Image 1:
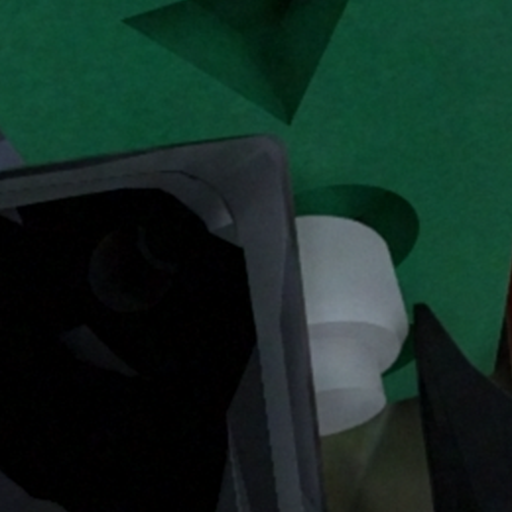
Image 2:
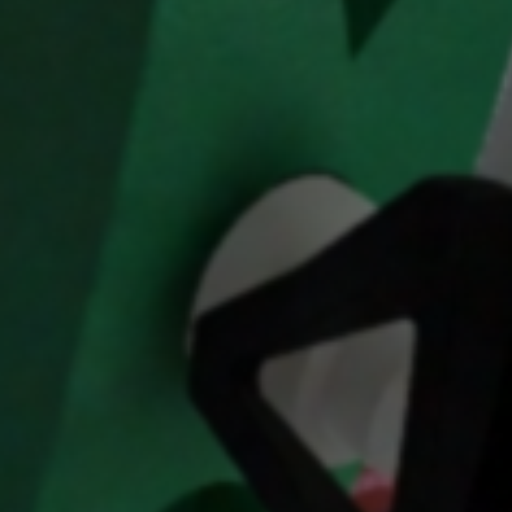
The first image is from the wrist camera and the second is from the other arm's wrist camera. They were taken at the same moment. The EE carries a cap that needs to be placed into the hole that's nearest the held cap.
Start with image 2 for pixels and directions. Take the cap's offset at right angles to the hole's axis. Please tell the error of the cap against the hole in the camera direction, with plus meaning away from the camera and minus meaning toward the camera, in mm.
-9.0 mm
